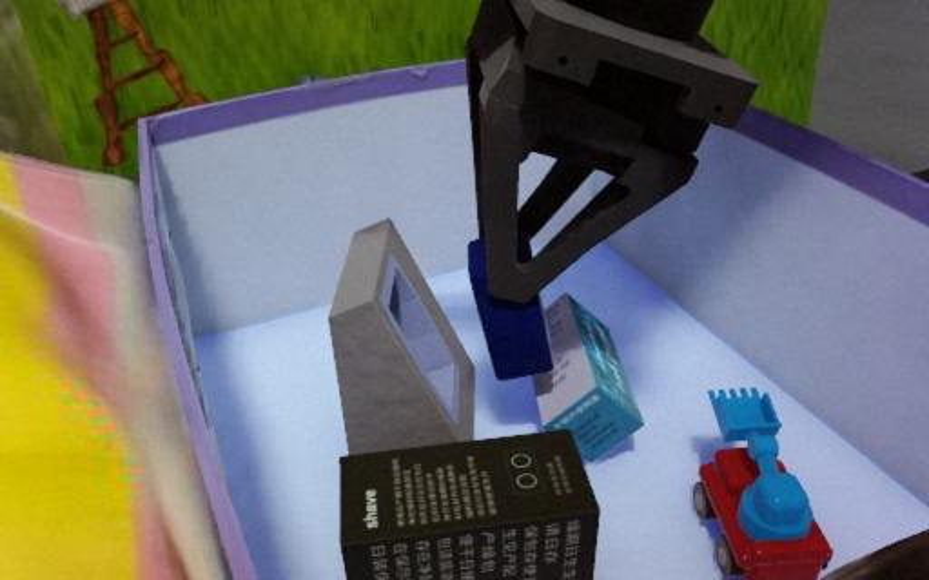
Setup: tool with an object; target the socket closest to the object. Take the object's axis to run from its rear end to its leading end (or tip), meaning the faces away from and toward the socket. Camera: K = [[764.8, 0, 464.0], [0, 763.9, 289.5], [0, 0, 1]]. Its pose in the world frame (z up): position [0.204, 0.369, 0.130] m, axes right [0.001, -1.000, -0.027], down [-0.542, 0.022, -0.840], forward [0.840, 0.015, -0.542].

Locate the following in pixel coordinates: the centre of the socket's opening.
[424, 338]

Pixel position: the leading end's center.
[481, 312]

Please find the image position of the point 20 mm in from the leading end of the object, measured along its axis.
[532, 302]

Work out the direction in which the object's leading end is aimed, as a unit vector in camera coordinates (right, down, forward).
[-0.97, 0.19, 0.11]

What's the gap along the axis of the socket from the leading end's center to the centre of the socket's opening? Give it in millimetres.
26.0 mm

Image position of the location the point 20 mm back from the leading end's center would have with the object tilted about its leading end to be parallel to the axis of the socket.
[529, 294]

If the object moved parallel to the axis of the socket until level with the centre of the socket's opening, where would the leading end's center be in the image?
[421, 334]

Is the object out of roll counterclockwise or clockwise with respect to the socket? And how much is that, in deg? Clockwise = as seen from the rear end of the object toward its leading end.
Counterclockwise, 2.2°

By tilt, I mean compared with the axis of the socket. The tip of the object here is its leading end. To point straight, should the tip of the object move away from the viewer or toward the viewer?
away

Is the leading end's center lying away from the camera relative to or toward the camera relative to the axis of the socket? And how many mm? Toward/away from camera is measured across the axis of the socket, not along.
Hard to tell from this view: probably between 10.0 mm toward and 1.0 mm away. A closer look or another angle would help.

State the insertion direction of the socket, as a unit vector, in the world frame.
[0.00, 0.92, -0.40]

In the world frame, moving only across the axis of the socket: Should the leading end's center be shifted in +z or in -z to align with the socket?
-z

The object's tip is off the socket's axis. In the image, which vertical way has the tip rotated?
Up

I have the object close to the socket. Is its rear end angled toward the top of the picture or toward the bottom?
Bottom

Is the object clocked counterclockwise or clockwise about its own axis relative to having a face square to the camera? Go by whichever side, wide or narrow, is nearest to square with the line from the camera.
Counterclockwise

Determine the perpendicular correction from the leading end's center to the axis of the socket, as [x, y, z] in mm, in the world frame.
[-0.2, -0.8, -1.9]
